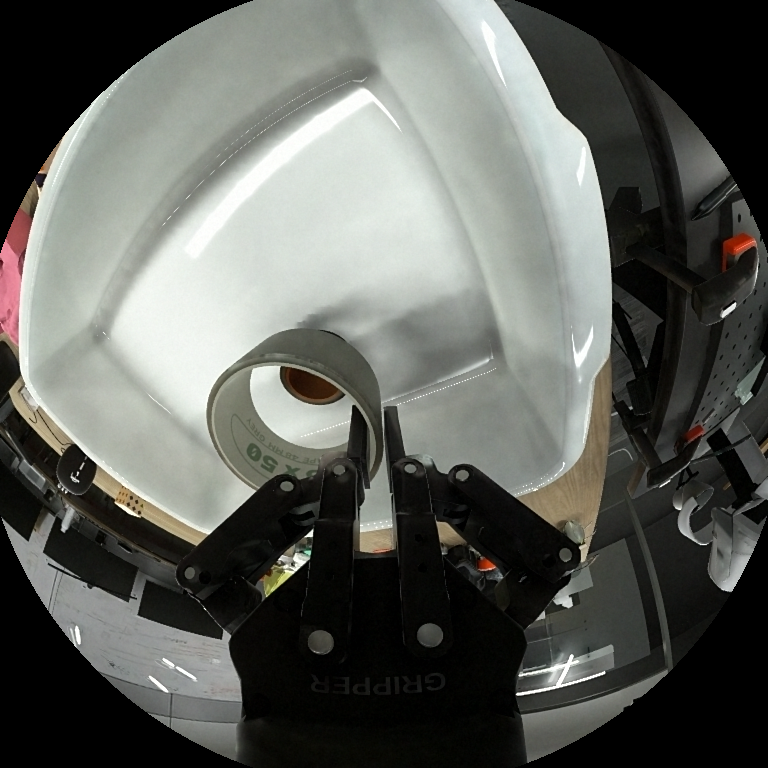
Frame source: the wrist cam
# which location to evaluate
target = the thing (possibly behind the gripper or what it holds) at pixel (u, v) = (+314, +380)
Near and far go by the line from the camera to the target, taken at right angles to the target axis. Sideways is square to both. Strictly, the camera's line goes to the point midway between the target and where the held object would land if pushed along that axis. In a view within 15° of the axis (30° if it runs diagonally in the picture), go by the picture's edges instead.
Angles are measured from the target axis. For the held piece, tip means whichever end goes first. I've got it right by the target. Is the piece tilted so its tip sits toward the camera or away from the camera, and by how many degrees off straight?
Tip away from the camera, 17°
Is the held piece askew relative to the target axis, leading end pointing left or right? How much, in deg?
right, 4 degrees
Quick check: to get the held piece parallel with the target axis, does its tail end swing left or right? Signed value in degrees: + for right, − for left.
4
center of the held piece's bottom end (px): (308, 397)
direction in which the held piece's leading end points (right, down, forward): [-0.04, -0.40, 0.92]
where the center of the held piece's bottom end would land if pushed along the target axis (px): (314, 380)
